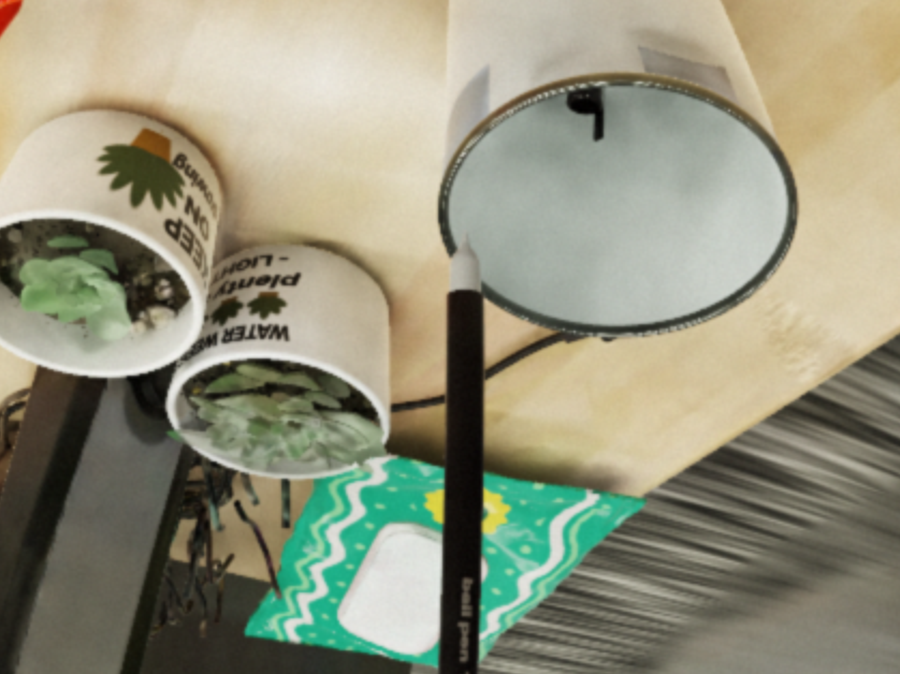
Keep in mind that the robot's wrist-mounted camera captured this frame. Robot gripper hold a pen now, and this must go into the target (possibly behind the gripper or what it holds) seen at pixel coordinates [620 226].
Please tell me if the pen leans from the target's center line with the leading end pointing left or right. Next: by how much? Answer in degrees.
Right, 1°
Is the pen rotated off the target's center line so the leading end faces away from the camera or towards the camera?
Towards
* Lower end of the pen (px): (465, 230)
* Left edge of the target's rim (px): (447, 232)
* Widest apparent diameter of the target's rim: 342 px
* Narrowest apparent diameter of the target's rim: 246 px
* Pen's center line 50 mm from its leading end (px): (463, 468)
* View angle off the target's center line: 44°
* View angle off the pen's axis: 61°
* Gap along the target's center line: 2.7 mm
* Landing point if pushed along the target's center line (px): (465, 221)
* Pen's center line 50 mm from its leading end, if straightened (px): (461, 433)
